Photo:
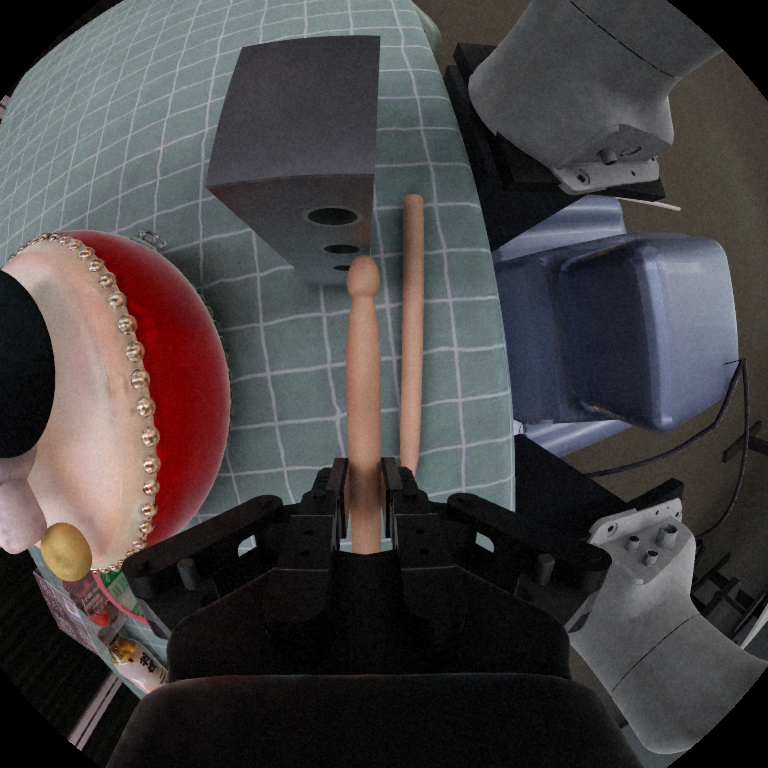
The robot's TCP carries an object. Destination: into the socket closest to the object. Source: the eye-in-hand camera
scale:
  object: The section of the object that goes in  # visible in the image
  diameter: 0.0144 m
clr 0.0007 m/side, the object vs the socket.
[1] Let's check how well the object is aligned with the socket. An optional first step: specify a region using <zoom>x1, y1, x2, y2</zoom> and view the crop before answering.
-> <zoom>240, 190, 420, 370</zoom>
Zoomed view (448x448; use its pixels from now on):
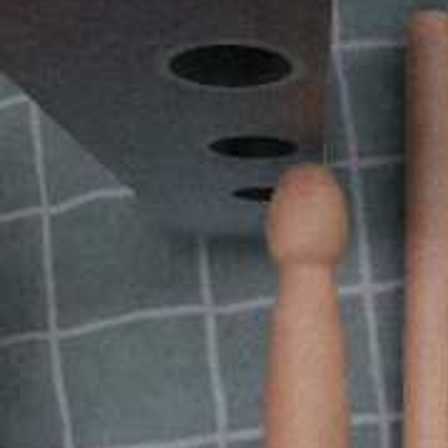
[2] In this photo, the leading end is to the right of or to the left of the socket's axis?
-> right
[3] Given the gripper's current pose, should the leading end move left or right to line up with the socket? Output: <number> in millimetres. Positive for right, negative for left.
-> -9.5
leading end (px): [307, 163]
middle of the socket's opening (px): [253, 147]
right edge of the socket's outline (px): [298, 148]
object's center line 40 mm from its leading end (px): [306, 391]
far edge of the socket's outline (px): [254, 158]
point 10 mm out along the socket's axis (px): [251, 202]
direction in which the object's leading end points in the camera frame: [0.00, -0.99, -0.15]
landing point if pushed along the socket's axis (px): [308, 147]
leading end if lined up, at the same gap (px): [253, 163]
